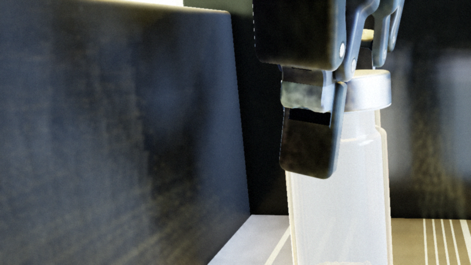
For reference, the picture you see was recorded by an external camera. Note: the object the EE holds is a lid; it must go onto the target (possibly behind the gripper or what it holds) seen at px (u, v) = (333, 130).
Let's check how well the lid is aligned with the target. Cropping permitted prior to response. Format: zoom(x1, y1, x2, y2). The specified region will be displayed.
zoom(240, 30, 420, 210)
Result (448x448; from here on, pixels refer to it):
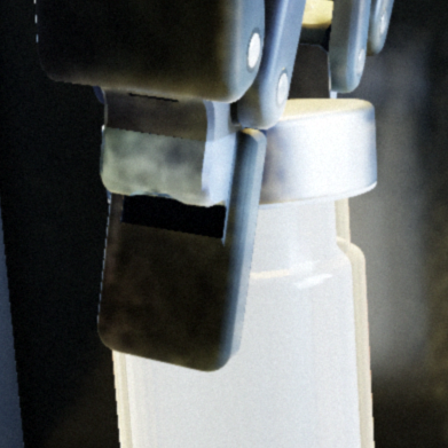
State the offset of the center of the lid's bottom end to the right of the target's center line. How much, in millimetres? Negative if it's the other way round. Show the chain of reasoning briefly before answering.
Leading end at (239, 192), target at (231, 250)
Gap along the axis ≈ 10.2 mm
Pushed straight on, it lands at (243, 251)
Its miss has a component of 11.2 px to the right
Scale that way ≈ 5.97 px/mm
Offset = 11.2 / 5.97 = 1.9 mm
=> 1.9
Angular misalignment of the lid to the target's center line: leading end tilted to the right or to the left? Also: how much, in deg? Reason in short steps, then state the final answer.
Leading end at (239, 192)
10 mm back along its center line: (235, 133)
If it were straight, that would be at (235, 133)
The difference has a component of 0.5 px to the right
At about 6.1 px/mm, that's 0.5 / 6.1 = 0.1 mm
Its top leans asin(0.1 / 10) = 1° that way, so its leading end points to the left
=> left, 1°
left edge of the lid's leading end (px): (107, 200)
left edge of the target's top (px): (108, 258)
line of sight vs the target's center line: 80°
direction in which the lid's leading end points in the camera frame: [0.09, 0.98, 0.17]
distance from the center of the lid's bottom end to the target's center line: 2.2 mm
